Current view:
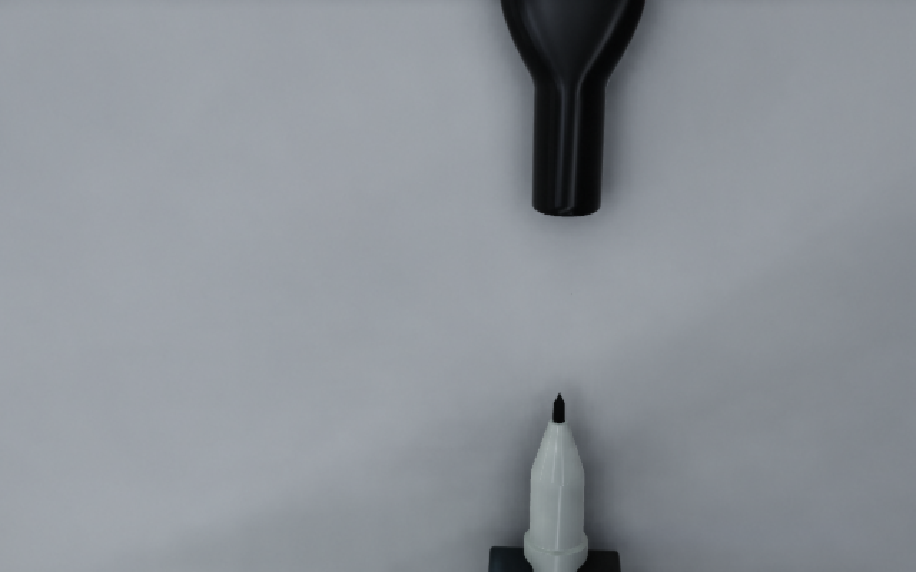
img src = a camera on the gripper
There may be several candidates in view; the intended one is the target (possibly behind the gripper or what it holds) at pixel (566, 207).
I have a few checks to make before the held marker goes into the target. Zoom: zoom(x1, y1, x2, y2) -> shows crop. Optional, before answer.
zoom(350, 110, 790, 550)
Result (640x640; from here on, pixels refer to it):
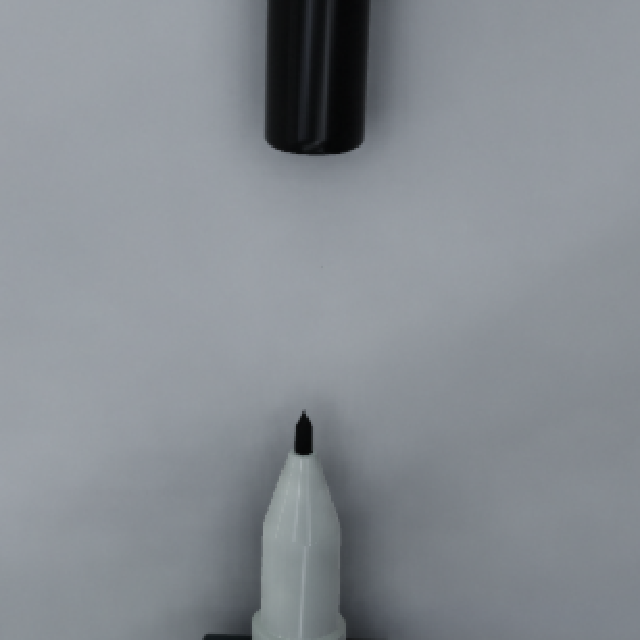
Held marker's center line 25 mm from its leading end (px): (299, 615)
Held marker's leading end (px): (304, 409)
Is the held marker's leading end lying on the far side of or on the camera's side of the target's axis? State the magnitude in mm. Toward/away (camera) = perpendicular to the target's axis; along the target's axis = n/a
Far side, 0.1 mm
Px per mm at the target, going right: 10.1
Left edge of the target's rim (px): (270, 140)
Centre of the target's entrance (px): (313, 140)
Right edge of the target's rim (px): (357, 141)
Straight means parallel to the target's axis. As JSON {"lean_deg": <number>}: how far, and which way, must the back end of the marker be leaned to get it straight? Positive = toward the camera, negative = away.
{"lean_deg": -7.4}
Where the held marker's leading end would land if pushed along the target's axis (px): (312, 140)
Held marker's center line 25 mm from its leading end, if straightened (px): (298, 600)
